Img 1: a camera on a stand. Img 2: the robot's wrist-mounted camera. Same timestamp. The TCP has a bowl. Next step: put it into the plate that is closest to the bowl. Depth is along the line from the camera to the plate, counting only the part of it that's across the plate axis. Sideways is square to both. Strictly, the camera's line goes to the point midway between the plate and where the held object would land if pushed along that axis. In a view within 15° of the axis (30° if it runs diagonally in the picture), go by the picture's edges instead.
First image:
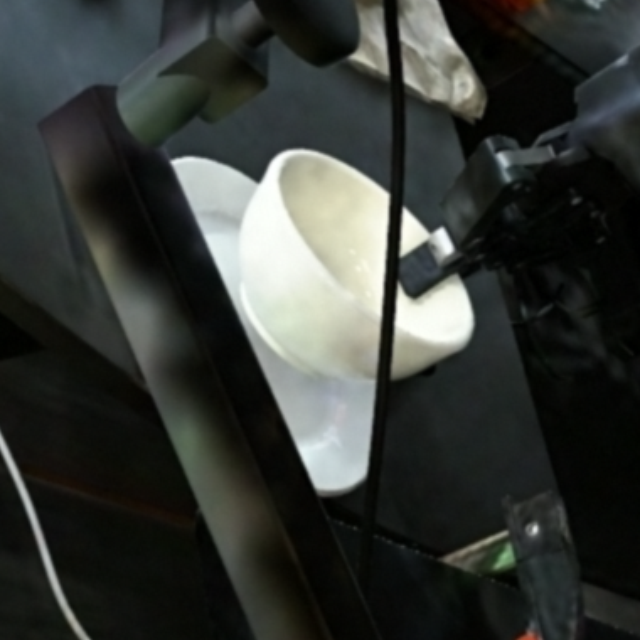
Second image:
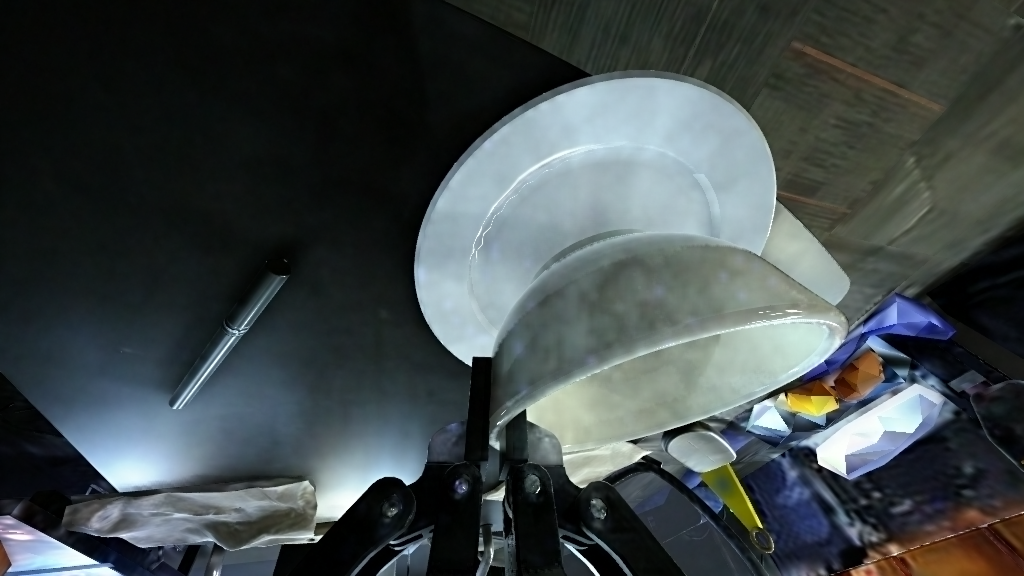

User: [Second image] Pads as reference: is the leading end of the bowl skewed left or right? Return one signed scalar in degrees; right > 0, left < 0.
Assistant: -11
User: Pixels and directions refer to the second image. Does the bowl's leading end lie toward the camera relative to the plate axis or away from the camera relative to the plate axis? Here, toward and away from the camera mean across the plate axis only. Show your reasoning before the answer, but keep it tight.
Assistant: The second image: leading end at [597, 281], plate at [597, 281]
The first image: leading end at [294, 326], plate at [268, 320]
Let g be the gap along the axis, d the offset away from the second image's camera, and s the offset to the right in the second image
s ≈ 0.0 mm
In the second image it looks 0.3 mm out along the axis: 0.7 g + 0.71 d = 0.3
In the first image it looks 9.9 mm out along the axis: 0.87 g - 0.11 d - 0.47 s = 9.9
Solving: g = 10.2 mm, d = -9.6 mm
Answer: Toward
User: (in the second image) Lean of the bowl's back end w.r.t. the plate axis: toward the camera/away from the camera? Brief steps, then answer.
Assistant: Leading end at [597, 281]
50 mm back along its center line: [639, 376]
If it were straight, that would be at [642, 361]
The difference has a component of 15.5 px away from the camera
At about 1.36 px/mm, that's 15.5 / 1.36 = 11.4 mm
Its back end leans asin(11.4 / 50) = 13° that way, so its leading end points toward the camera
Answer: Away
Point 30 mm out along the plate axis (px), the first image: [314, 294]
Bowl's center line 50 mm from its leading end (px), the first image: [358, 262]
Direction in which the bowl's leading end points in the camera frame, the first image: [-0.60, 0.64, 0.47]
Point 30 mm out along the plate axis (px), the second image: [619, 320]
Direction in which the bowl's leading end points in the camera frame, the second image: [-0.19, -0.79, 0.58]
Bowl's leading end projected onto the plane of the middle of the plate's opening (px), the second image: [591, 269]
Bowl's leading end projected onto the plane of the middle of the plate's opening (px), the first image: [279, 335]
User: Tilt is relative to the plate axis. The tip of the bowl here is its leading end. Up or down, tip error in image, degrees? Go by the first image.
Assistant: Down 14°
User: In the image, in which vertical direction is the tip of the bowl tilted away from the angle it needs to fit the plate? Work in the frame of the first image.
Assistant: Down
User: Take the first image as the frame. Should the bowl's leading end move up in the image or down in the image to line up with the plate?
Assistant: Up
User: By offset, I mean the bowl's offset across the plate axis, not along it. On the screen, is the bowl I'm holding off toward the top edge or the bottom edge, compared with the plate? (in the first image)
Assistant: bottom
